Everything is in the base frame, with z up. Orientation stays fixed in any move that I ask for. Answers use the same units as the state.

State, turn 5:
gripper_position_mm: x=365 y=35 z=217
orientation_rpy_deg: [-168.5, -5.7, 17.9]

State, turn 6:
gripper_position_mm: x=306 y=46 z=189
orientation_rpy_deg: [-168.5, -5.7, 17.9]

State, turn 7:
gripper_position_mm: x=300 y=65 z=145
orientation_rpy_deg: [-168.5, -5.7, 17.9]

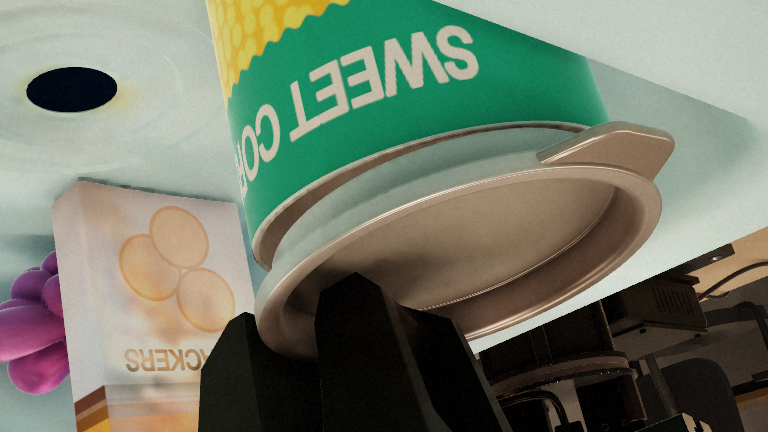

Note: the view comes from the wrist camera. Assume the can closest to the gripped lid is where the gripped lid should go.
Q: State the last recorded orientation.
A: [-168.5, -5.7, 17.9]

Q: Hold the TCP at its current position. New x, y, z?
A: x=300 y=65 z=145
